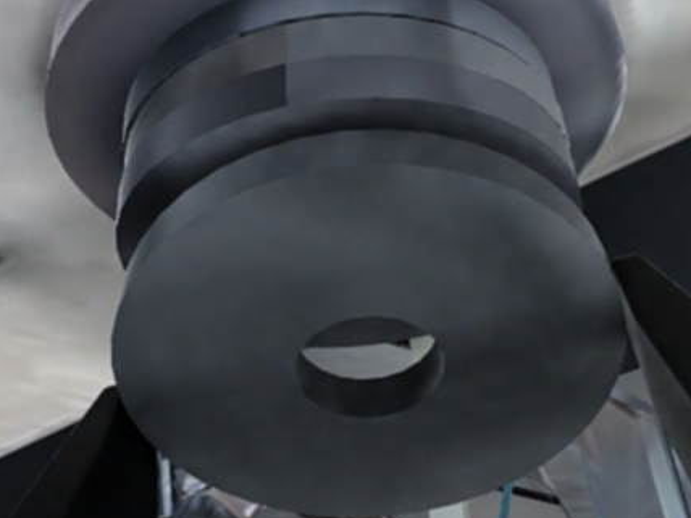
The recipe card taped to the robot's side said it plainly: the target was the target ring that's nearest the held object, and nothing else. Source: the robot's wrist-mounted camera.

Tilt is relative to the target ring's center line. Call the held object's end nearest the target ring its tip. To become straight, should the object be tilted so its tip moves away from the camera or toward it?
It should be tilted so its tip moves toward the camera.

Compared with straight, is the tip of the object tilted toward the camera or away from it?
The tip is tilted 17.2° away from the camera.

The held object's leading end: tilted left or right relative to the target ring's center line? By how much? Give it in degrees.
0.6° right
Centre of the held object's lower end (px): (366, 331)
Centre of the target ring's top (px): (350, 246)
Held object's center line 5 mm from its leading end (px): (368, 356)
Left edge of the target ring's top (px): (121, 266)
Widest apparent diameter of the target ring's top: 468 px
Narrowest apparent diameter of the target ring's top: 248 px
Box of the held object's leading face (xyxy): [119, 130, 610, 478]
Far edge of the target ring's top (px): (360, 347)
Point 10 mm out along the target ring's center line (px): (355, 302)
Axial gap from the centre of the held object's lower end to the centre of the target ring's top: 15 mm
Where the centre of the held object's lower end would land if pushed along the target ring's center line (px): (358, 245)
